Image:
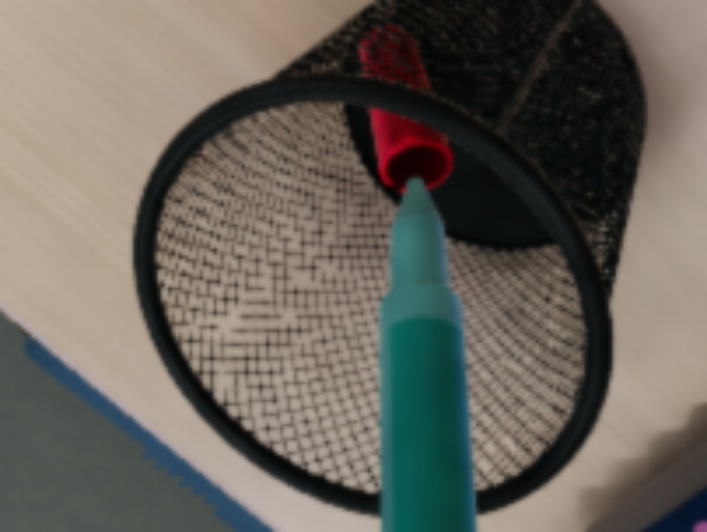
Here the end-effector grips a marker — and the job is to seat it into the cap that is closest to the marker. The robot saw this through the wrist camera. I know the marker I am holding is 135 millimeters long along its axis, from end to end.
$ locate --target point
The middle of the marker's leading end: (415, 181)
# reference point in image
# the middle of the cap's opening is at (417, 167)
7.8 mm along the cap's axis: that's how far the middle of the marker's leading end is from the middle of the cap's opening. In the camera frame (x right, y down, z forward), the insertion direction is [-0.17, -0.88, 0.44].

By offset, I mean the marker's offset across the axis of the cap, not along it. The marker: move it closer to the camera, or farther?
Farther
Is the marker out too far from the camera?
No
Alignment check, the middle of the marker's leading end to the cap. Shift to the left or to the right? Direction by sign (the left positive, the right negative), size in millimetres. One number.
-1.1
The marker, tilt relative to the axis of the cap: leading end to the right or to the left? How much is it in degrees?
Right, 8°
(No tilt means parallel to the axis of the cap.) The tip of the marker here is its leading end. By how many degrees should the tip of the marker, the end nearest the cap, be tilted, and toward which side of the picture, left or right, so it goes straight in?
8° to the left
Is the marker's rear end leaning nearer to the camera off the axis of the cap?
Yes
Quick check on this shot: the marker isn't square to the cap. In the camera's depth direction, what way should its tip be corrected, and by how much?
Toward the camera, 5°
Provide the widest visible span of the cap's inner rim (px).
63 px
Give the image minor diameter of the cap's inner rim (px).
42 px
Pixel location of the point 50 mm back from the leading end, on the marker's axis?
(423, 370)
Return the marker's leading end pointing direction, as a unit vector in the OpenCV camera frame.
[-0.03, -0.86, 0.50]
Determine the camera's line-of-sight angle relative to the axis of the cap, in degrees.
47°
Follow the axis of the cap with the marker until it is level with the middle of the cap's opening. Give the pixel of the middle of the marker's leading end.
(409, 155)
